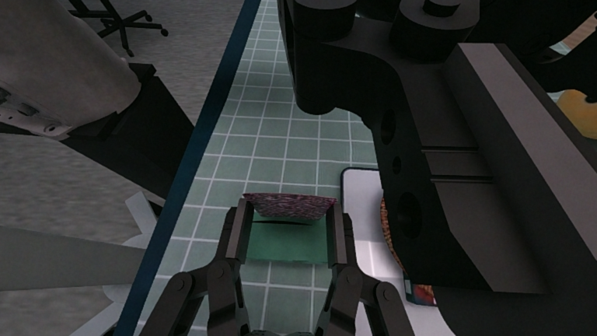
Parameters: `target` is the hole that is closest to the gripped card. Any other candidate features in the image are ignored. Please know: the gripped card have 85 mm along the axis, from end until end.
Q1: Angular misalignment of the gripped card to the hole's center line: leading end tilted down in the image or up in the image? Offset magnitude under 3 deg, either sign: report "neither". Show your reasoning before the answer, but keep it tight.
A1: Leading end at (290, 218)
50 mm back along its center line: (290, 207)
If it were straight, that would be at (287, 200)
The difference has a component of 6.5 px down in the image
At about 1.31 px/mm, that's 6.5 / 1.31 = 5.0 mm
Its top leans asin(5.0 / 50) = 6° that way, so its leading end points up in the image
Answer: up
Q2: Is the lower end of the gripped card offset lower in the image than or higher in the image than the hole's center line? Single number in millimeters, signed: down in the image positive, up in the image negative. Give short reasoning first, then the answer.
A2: Leading end at (290, 218), hole at (278, 222)
Gap along the axis ≈ 4.8 mm
Pushed straight in, it lands at (290, 219)
Its miss has a component of 2.9 px up in the image
Scale that way ≈ 1.02 px/mm
Offset = 2.9 / 1.02 = 2.8 mm
Answer: -2.8
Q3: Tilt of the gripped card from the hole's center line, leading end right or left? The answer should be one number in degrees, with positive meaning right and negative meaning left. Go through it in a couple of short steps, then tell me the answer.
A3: Leading end at (290, 218)
50 mm back along its center line: (290, 207)
If it were straight, that would be at (287, 200)
The difference has a component of 3.3 px right
At about 1.35 px/mm, that's 3.3 / 1.35 = 2.4 mm
Its top leans asin(2.4 / 50) = 3° that way, so its leading end points left
Answer: -3
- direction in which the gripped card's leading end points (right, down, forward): [-0.04, 0.39, 0.92]
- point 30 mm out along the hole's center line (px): (275, 213)
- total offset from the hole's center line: 12.1 mm
